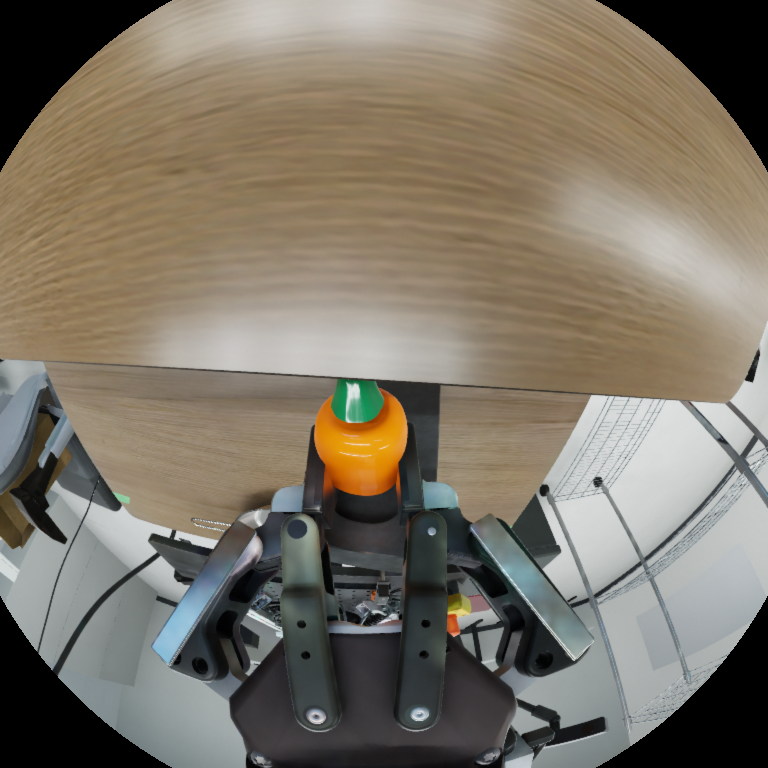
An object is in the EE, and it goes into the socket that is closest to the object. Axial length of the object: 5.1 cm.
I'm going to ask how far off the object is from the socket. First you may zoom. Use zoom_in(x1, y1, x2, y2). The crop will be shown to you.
zoom_in(210, 310, 510, 610)
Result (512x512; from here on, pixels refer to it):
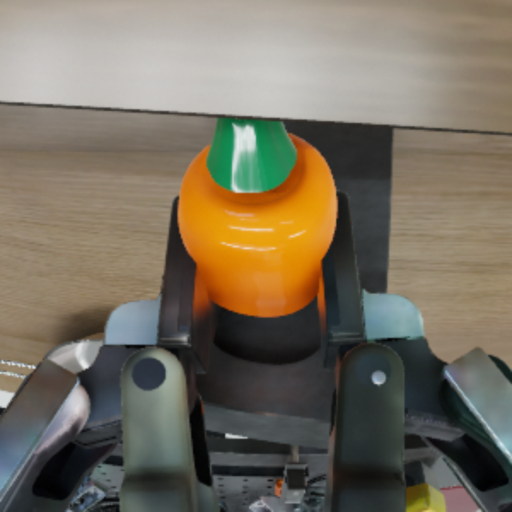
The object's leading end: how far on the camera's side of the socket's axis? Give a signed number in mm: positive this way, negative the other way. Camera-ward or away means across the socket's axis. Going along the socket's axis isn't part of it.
3
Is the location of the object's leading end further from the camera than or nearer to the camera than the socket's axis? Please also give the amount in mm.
3 mm nearer
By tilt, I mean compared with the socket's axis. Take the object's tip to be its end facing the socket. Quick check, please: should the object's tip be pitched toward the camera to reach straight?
Yes
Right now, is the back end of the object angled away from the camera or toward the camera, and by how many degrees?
Toward the camera, 11.7 degrees
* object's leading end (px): [262, 262]
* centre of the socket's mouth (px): [270, 312]
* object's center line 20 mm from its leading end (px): [256, 215]
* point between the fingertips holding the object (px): [261, 217]
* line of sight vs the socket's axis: 36.6°
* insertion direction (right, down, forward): [0.04, 0.84, 0.55]
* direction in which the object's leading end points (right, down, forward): [0.01, 0.71, 0.70]
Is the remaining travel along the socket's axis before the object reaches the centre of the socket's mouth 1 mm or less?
no
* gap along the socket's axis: 25 mm
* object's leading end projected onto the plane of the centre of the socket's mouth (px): [269, 320]
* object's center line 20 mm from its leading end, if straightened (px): [255, 201]
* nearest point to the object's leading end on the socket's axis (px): [263, 253]
